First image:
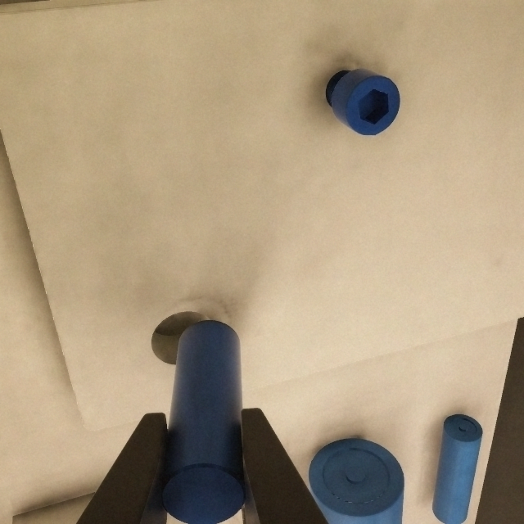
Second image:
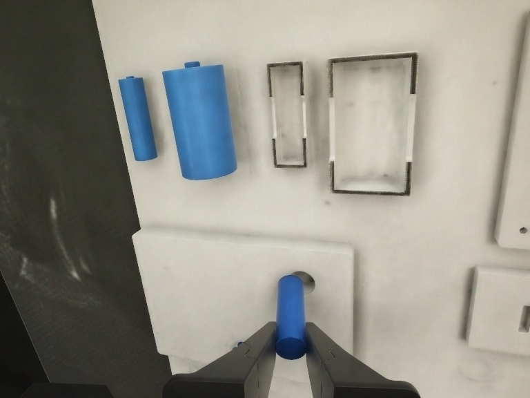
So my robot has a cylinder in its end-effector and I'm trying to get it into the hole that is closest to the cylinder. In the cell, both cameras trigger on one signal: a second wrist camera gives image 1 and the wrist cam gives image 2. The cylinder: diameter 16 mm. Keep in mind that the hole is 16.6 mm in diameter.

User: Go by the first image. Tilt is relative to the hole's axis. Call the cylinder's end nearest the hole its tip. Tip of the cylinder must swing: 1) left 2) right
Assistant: 1

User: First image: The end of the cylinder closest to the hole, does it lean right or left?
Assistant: It leans right.

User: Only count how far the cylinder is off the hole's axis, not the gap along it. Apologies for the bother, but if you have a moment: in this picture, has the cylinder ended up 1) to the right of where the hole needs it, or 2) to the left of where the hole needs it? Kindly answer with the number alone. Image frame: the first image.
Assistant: 1

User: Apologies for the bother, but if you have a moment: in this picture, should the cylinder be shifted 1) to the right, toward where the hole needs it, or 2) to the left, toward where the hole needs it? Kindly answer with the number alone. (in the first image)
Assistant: 2

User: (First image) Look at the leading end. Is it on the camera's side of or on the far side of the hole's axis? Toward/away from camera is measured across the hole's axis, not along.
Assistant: far side

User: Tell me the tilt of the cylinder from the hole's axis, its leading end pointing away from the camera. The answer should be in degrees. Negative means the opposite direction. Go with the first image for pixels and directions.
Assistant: +7

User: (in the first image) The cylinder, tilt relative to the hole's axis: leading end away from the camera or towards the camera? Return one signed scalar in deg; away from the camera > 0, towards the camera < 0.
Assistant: +7
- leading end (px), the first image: (209, 345)
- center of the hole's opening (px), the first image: (183, 338)
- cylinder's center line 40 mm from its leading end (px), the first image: (204, 459)
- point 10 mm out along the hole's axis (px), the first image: (192, 362)
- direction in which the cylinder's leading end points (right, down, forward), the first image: [-0.05, -0.44, 0.89]
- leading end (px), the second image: (290, 285)
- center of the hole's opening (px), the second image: (301, 283)
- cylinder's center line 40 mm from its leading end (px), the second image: (290, 334)
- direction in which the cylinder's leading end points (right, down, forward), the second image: [0.06, -0.42, 0.90]
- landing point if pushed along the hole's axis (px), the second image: (292, 281)
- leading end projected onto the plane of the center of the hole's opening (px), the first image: (205, 335)
